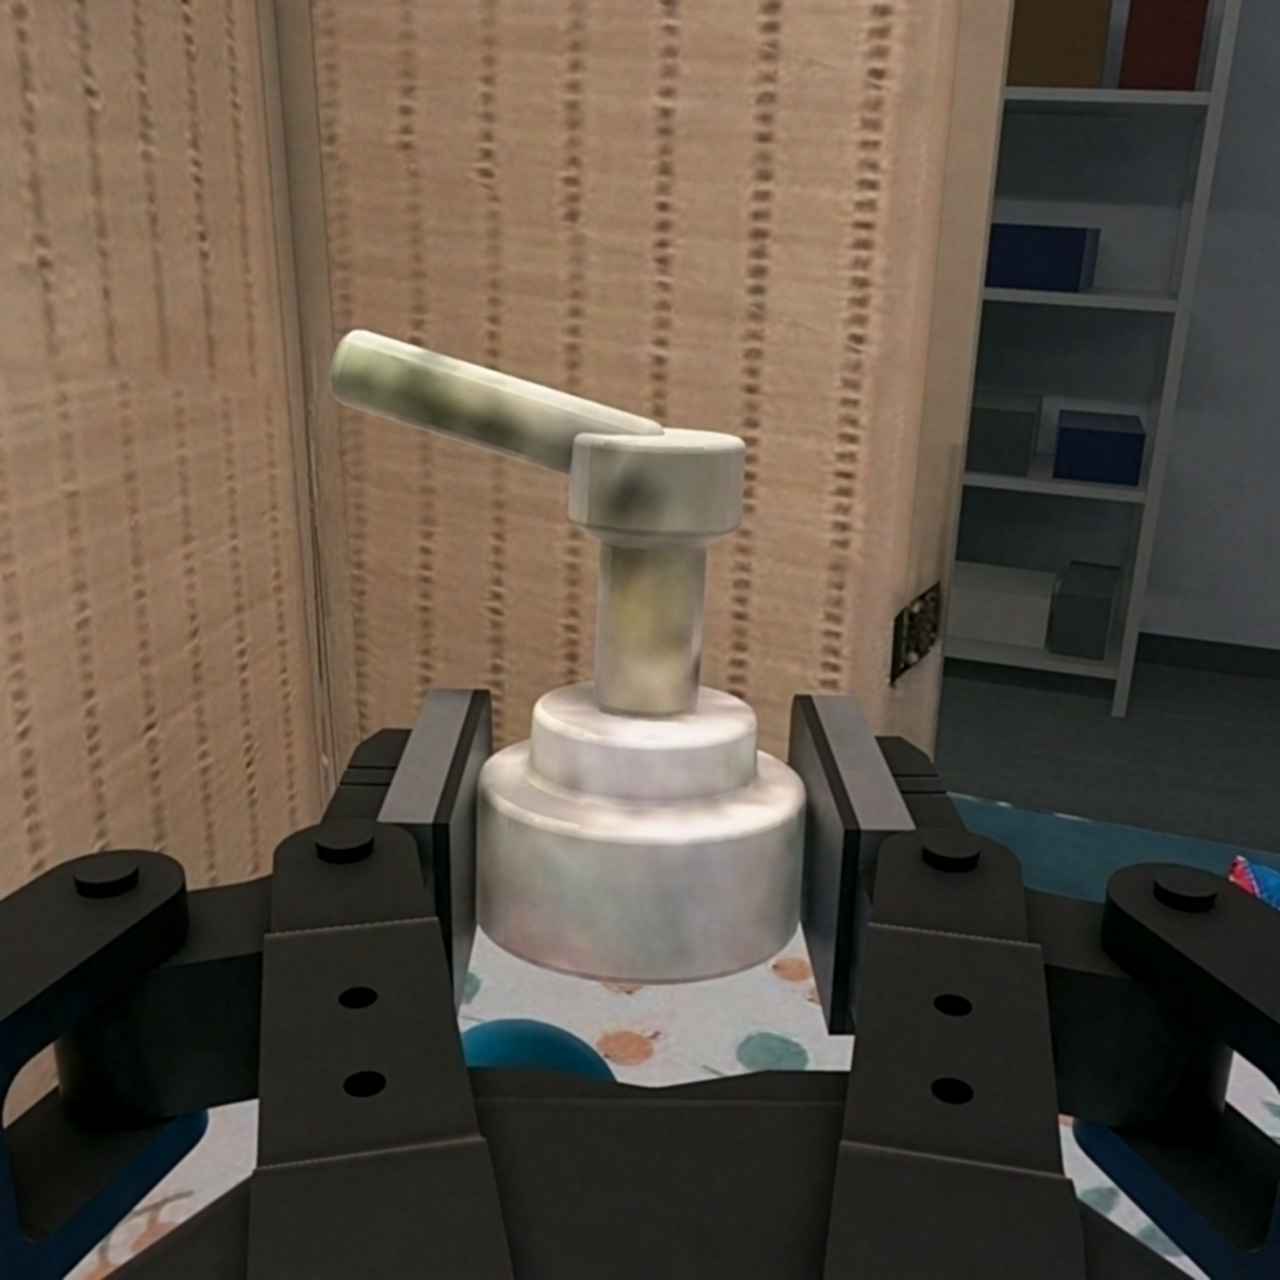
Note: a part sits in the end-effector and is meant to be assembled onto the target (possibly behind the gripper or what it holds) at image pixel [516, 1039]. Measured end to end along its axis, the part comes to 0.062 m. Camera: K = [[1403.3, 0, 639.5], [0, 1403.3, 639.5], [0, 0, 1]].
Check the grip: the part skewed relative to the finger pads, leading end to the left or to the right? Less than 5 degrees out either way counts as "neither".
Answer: neither
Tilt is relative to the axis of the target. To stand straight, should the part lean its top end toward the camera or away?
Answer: toward
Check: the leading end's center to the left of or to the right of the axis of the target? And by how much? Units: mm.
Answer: Right, 13.2 mm
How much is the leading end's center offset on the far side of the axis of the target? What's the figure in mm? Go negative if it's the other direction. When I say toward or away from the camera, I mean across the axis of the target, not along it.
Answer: -9.2
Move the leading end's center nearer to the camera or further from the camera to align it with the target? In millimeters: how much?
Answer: Further, 9.2 mm
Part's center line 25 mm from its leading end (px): (646, 697)
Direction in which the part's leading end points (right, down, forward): [-0.05, 0.97, 0.23]
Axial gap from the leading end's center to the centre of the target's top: 22.7 mm
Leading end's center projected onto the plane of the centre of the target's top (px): (626, 1088)
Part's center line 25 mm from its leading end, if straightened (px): (647, 703)
